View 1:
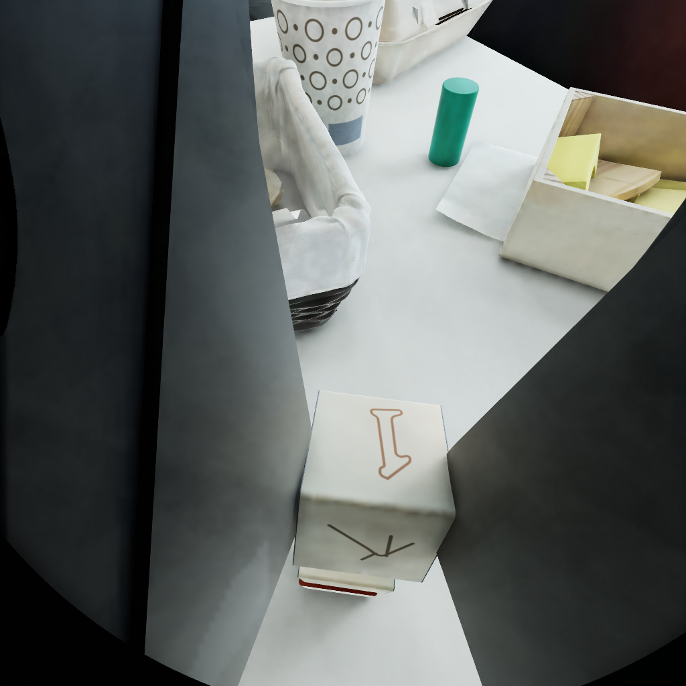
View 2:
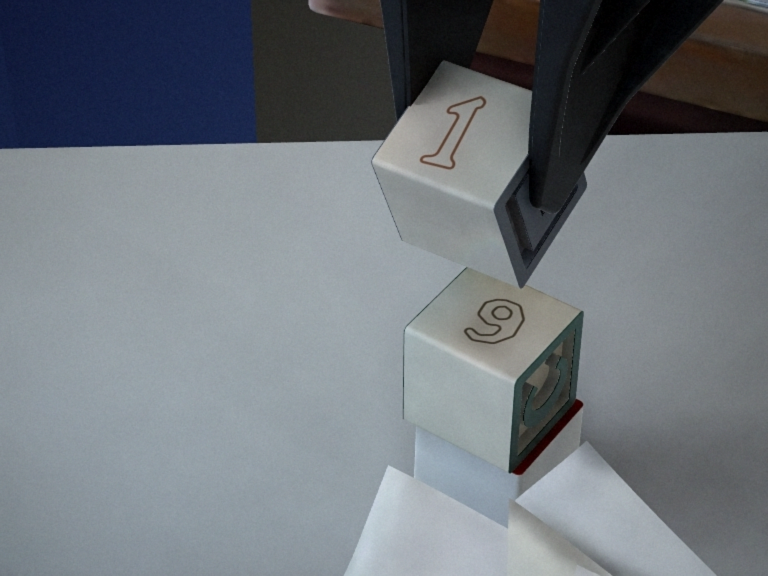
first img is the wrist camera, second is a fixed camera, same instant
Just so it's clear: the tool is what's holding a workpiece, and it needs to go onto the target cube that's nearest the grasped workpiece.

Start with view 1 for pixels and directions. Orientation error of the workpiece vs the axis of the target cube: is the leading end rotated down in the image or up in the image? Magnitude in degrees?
19° down
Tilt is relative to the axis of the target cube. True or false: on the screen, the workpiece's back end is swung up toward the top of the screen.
True
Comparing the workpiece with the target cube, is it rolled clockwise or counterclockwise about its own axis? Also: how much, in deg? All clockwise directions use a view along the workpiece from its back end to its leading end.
1° counterclockwise
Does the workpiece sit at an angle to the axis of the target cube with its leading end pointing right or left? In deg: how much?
5° left
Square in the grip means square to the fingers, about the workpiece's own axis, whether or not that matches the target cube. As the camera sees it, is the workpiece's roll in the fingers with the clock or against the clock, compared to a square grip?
against the clock
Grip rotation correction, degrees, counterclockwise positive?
-2°
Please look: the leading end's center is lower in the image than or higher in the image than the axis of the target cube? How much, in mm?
0.4 mm lower
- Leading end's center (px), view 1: (359, 516)
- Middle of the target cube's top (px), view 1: (350, 531)
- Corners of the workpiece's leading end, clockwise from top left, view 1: (310, 461), (413, 474), (421, 584), (291, 567)
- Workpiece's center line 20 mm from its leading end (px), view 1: (369, 470)
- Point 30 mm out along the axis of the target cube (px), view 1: (353, 514)
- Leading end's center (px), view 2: (495, 214)
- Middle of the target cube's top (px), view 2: (494, 318)
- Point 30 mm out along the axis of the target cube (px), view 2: (500, 217)
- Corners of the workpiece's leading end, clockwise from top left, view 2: (470, 142), (588, 186), (521, 291), (402, 243)
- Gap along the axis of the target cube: 29.9 mm
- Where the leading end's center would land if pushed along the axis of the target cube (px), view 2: (489, 315)
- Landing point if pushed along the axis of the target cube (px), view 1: (355, 532)
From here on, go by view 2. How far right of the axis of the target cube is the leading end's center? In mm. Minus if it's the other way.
-1.3
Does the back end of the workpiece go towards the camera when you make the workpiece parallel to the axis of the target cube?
No
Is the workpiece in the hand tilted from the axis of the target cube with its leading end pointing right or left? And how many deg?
12° right
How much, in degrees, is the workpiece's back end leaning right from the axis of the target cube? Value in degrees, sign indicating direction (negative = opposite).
-12
